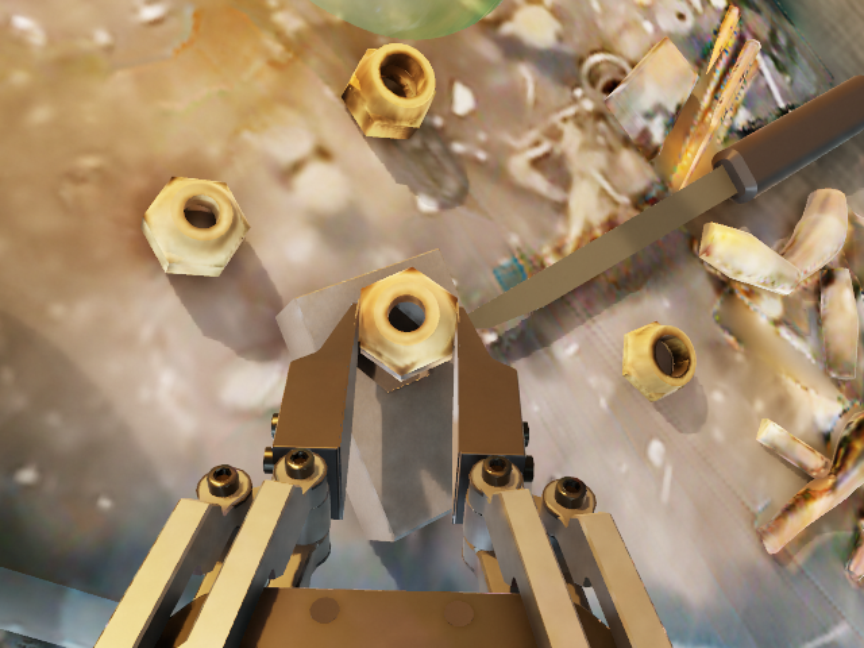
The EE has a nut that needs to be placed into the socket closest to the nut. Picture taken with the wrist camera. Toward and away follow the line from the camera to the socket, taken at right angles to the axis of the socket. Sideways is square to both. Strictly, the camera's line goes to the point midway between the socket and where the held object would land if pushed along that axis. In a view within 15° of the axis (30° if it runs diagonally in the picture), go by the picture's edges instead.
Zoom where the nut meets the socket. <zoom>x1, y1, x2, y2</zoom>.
<zoom>260, 240, 490, 470</zoom>
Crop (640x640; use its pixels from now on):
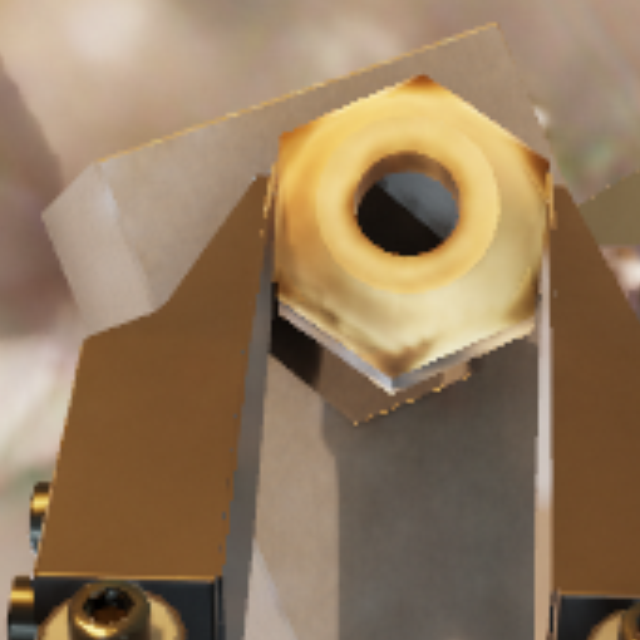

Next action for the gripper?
Swing the nut's tail end 10° toward the bottom of the picture and 18° away from the viewer, pivoting on its leading end. Then push it straight in.

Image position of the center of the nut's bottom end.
(407, 247)

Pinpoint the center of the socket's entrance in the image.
(369, 275)

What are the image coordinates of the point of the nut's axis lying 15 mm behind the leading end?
(407, 212)

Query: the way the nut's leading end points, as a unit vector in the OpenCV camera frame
[-0.03, 0.21, 0.98]

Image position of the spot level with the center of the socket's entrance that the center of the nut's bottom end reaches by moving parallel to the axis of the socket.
(366, 271)

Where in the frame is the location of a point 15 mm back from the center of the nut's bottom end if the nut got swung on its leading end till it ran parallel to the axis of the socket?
(468, 211)
